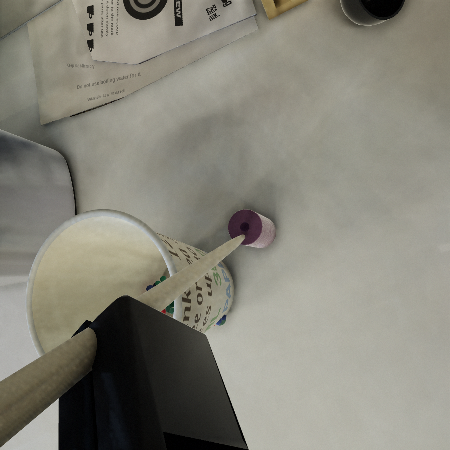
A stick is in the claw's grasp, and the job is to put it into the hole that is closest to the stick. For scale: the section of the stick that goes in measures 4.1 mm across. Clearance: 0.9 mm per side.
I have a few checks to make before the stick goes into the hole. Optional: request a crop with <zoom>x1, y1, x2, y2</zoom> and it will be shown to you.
<zoom>190, 190, 290, 290</zoom>
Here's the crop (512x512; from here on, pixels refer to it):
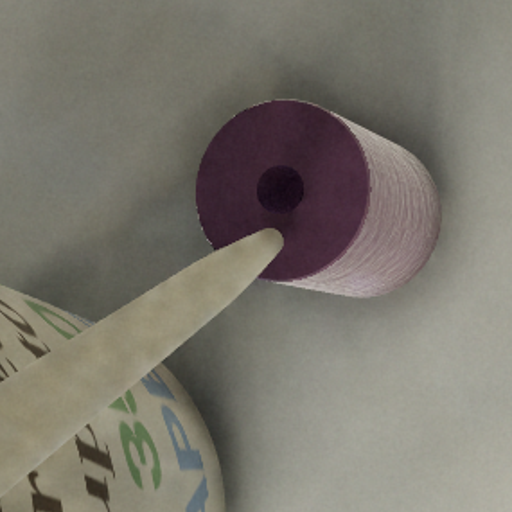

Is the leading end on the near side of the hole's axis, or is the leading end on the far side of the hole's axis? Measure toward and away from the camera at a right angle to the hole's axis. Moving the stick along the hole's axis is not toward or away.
Near side

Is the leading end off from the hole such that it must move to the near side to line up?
No

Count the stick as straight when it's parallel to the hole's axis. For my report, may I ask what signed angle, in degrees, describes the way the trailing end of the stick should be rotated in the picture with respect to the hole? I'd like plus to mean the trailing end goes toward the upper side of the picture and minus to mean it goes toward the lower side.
+6.0°

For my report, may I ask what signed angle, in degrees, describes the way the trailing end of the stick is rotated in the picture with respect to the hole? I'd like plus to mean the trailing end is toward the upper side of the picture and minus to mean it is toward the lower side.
-6.0°

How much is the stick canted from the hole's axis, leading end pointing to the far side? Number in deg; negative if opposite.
13.4

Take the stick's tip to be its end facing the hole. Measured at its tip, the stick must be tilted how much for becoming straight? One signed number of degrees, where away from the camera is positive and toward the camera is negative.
-13.4°
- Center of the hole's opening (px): (280,189)
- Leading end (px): (270,241)
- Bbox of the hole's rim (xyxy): [256, 164, 304, 214]
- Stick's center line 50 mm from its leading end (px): (205,288)
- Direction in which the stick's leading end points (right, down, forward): [0.17, -0.06, 0.98]
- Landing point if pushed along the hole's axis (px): (278,243)
